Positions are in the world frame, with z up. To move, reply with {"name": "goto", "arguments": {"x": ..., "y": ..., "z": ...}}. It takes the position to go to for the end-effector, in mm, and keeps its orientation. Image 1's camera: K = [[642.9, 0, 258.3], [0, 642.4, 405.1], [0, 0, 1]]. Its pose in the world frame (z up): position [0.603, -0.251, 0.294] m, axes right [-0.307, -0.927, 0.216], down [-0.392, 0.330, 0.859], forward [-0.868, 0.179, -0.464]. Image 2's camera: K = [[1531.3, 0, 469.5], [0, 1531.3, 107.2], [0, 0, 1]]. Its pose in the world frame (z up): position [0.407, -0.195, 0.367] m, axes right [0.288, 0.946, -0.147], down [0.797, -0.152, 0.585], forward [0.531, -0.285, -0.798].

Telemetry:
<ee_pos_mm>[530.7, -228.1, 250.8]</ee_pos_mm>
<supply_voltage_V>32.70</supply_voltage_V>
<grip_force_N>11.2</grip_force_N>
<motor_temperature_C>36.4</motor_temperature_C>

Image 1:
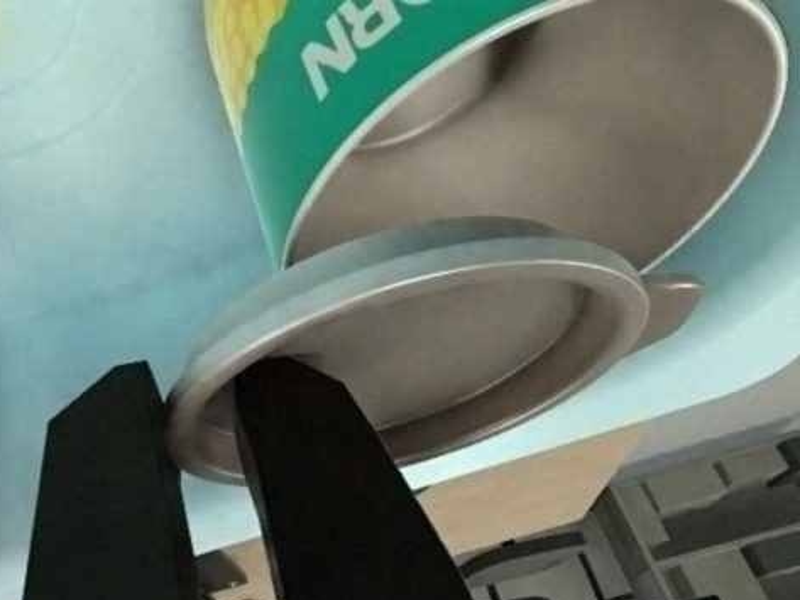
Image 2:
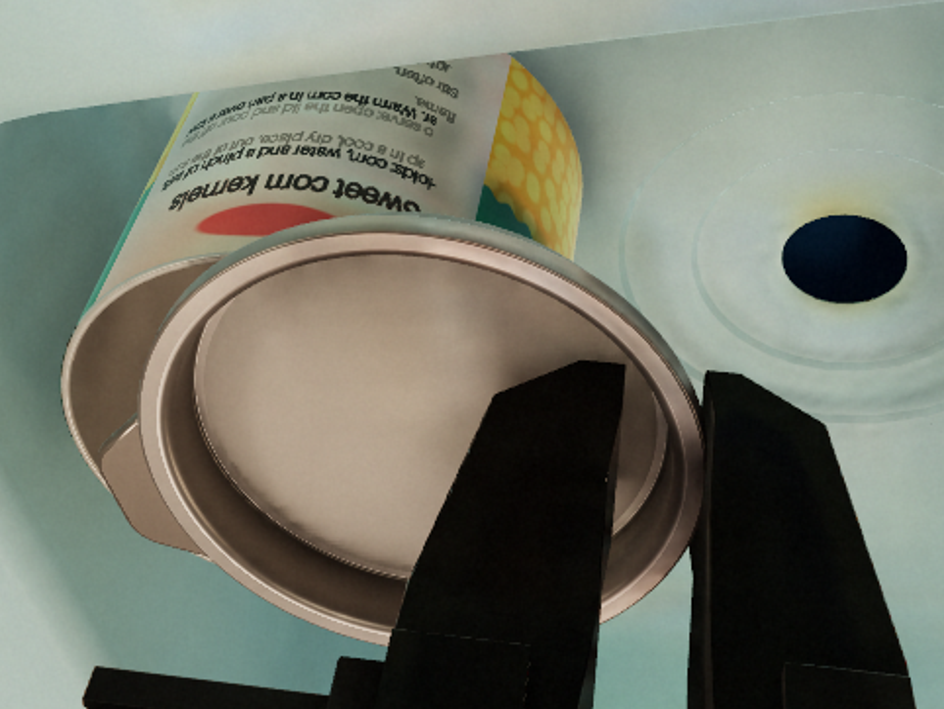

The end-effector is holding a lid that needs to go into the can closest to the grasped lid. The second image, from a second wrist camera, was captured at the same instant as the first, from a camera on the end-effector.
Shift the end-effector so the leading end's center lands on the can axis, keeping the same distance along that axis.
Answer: {"name": "goto", "arguments": {"x": 538.8, "y": -248.5, "z": 250.8}}
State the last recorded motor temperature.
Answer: 36.4 C
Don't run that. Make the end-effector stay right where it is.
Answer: {"name": "goto", "arguments": {"x": 530.7, "y": -228.1, "z": 250.8}}
